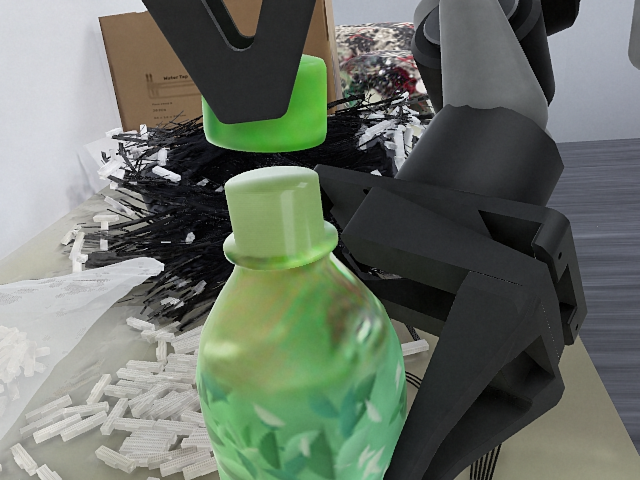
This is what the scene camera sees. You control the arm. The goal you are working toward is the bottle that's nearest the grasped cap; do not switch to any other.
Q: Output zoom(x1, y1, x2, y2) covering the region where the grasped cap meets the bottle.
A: zoom(170, 40, 350, 220)
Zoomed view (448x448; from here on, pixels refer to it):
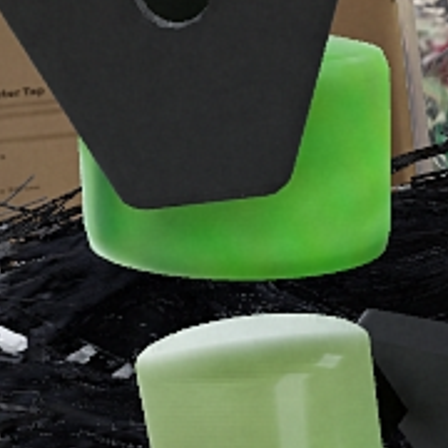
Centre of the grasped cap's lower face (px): (239, 240)
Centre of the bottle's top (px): (252, 348)
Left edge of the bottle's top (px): (133, 364)
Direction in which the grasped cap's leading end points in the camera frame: [-0.03, 0.91, 0.41]
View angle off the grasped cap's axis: 76°
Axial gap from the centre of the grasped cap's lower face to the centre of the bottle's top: 11.2 mm
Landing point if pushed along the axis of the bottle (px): (254, 346)
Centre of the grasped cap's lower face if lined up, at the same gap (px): (237, 242)
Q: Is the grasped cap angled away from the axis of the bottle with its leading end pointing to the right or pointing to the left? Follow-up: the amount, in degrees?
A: 7° left
